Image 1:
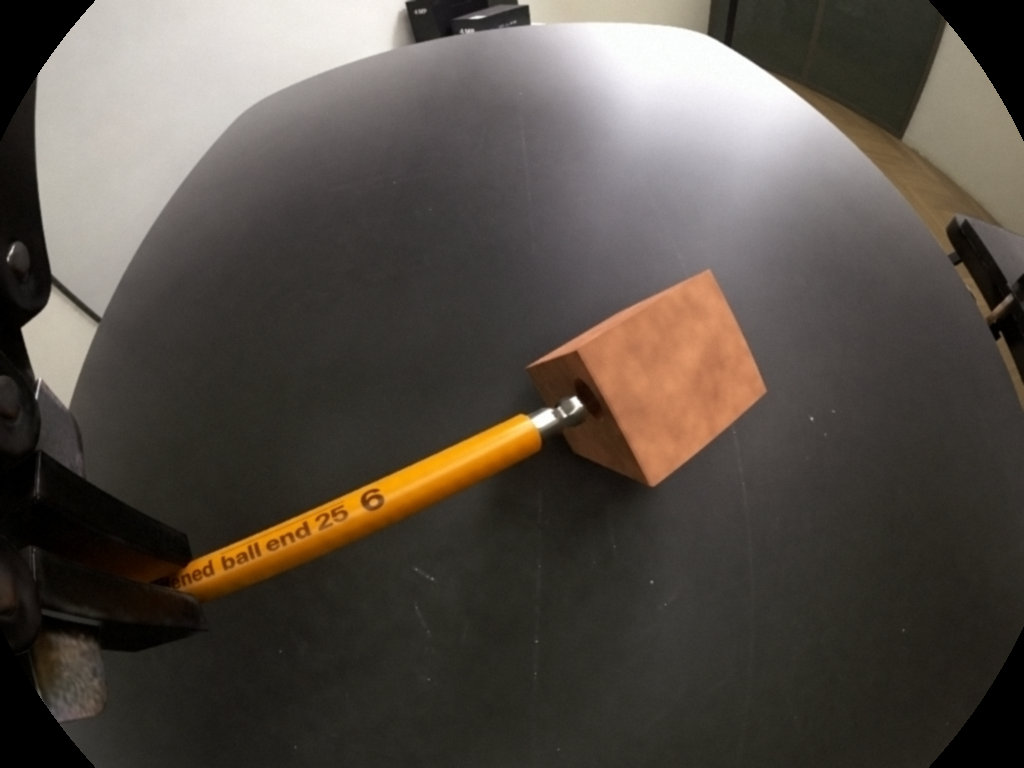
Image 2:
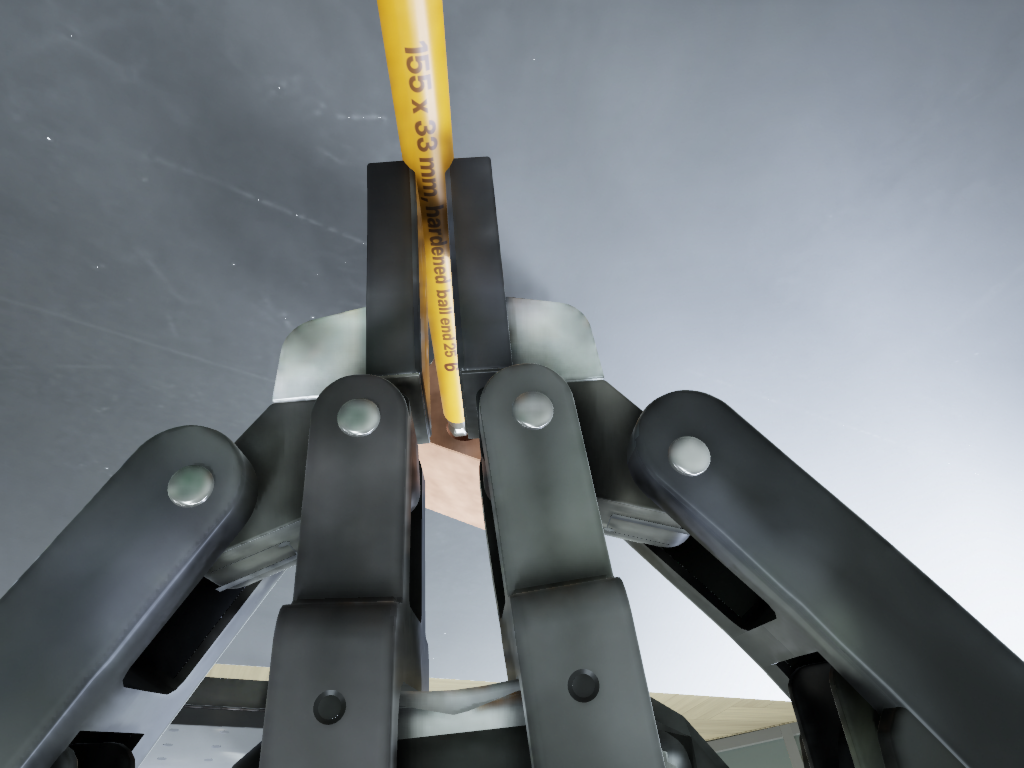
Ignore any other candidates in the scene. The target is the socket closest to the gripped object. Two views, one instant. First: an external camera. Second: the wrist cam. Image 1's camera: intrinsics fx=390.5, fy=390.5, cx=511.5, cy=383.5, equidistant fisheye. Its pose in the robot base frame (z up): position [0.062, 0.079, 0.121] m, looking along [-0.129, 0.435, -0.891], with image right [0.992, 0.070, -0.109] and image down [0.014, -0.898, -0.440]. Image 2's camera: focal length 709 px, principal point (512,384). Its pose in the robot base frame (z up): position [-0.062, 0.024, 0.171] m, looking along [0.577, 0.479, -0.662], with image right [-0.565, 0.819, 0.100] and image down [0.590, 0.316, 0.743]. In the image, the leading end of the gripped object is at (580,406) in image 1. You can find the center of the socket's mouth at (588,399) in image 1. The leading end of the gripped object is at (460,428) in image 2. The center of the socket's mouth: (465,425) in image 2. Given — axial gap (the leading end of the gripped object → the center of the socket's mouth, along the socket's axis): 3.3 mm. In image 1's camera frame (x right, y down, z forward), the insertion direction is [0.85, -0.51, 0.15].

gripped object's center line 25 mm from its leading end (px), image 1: (465,463)
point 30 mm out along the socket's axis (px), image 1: (463,477)
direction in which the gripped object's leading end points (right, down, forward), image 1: [0.85, -0.37, 0.36]
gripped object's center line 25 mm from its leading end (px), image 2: (455,387)
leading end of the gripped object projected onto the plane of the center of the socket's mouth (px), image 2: (460,435)
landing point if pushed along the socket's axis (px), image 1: (593,398)
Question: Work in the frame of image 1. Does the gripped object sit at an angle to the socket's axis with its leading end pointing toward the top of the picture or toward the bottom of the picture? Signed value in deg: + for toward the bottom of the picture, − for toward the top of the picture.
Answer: +5
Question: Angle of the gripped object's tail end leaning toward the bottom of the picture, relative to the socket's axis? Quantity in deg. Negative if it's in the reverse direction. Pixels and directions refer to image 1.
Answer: -5
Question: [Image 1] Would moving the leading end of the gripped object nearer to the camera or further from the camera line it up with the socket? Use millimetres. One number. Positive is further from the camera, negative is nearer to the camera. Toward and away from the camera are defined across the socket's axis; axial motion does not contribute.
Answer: +3.6
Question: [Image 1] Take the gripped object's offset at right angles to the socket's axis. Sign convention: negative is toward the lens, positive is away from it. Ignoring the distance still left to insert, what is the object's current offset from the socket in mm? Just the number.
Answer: -3.6
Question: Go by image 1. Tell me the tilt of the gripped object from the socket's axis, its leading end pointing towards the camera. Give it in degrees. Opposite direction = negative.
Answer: -14
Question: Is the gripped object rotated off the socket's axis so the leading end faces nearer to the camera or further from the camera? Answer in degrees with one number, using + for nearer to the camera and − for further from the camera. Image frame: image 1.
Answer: -14
